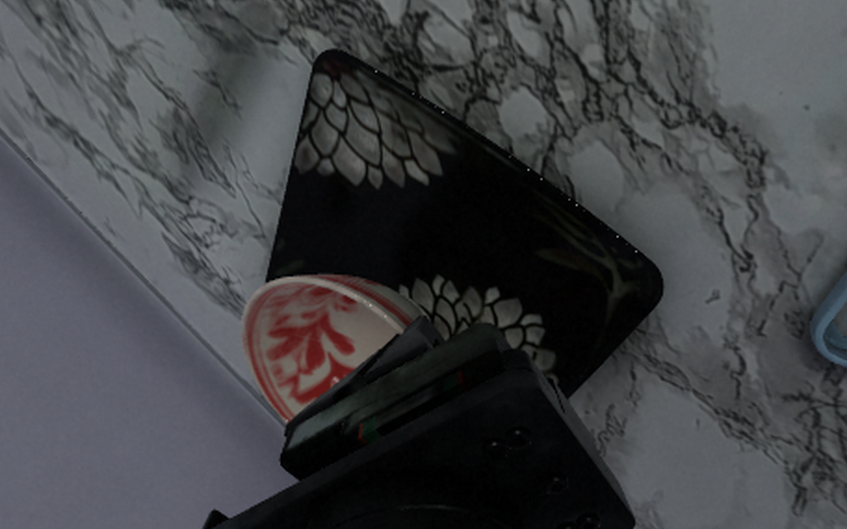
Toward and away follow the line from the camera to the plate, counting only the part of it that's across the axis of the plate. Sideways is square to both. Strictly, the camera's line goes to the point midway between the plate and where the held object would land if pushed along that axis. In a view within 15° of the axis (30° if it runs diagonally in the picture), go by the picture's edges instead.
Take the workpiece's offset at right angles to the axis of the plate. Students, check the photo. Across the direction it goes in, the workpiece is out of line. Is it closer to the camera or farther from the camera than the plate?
Farther

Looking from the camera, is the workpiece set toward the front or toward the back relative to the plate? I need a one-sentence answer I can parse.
It is set toward the back.

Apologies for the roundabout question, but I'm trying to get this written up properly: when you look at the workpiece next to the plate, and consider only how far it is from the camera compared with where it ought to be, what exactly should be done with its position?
Move it closer to the camera

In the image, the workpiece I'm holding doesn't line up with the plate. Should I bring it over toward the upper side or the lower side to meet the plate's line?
upper

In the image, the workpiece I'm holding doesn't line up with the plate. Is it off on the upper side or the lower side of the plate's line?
lower

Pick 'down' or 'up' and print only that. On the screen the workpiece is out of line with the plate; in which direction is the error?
down
